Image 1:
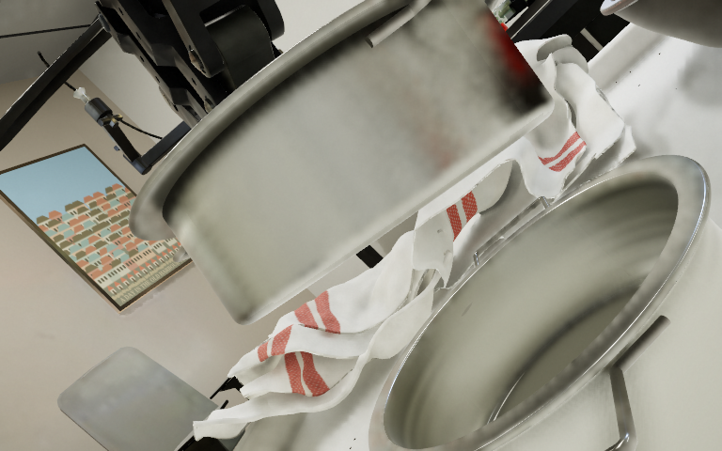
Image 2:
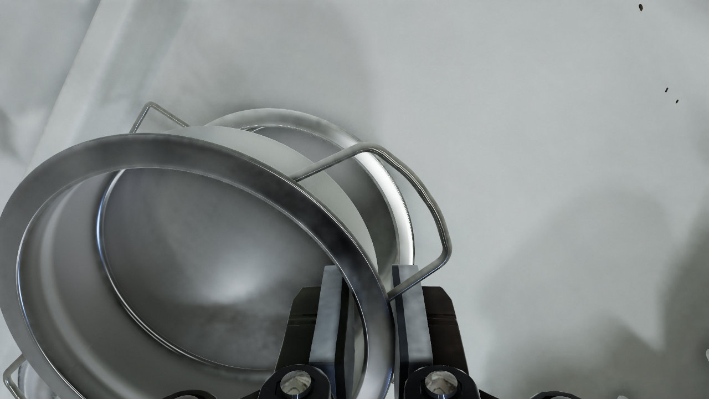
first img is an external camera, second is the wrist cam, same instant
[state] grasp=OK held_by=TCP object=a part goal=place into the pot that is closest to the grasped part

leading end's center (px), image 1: x=397, y=221
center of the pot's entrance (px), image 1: x=510, y=298
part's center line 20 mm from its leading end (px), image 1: x=347, y=150
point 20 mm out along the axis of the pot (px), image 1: x=452, y=240
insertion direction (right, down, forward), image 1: [0.71, 0.70, 0.04]
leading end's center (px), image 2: x=233, y=264
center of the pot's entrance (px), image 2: x=275, y=249
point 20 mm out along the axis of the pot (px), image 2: x=256, y=270
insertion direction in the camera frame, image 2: [0.15, -0.25, 0.96]
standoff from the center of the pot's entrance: 33.0 mm
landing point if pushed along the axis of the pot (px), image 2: x=269, y=229
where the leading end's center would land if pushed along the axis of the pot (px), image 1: x=496, y=320

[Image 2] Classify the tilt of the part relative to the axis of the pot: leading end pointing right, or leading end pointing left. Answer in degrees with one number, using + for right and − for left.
-0.4

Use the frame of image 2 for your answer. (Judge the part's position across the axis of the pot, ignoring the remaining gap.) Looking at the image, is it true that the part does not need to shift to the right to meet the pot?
No

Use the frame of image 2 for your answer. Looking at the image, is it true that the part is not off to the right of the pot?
Yes

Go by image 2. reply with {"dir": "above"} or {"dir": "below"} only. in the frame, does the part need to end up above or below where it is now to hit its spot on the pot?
{"dir": "below"}

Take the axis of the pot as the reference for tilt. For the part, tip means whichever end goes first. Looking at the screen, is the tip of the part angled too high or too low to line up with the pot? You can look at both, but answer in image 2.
Too high

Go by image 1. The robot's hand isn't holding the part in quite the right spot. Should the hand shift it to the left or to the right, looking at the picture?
It should shift it to the right.

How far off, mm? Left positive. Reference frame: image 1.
6.0 mm
